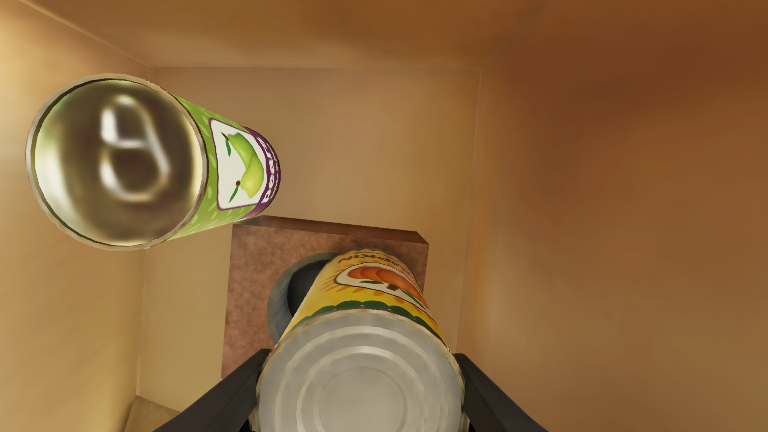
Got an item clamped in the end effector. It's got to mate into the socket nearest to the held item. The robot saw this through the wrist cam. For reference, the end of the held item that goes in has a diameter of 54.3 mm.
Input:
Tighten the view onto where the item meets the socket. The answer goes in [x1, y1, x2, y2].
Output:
[250, 152, 530, 432]
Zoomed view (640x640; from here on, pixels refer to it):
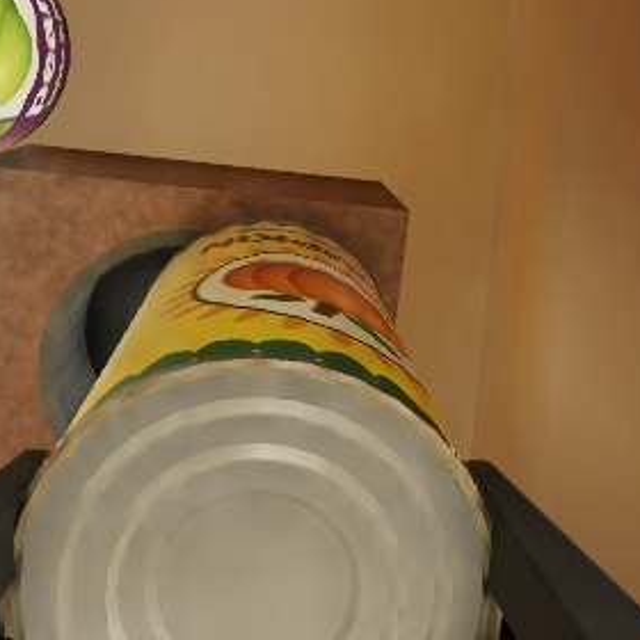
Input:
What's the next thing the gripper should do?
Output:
Shift the item 15.8 mm left and 9.8 mm farther from the camera. Then guide it straight in.
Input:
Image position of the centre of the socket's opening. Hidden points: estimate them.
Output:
(184, 372)
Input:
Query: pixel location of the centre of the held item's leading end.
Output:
(264, 342)
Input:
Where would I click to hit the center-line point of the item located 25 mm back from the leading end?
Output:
(262, 385)
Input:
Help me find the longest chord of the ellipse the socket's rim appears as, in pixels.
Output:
260
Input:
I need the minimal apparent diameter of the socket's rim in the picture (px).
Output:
249
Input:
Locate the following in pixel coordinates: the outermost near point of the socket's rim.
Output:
(206, 246)
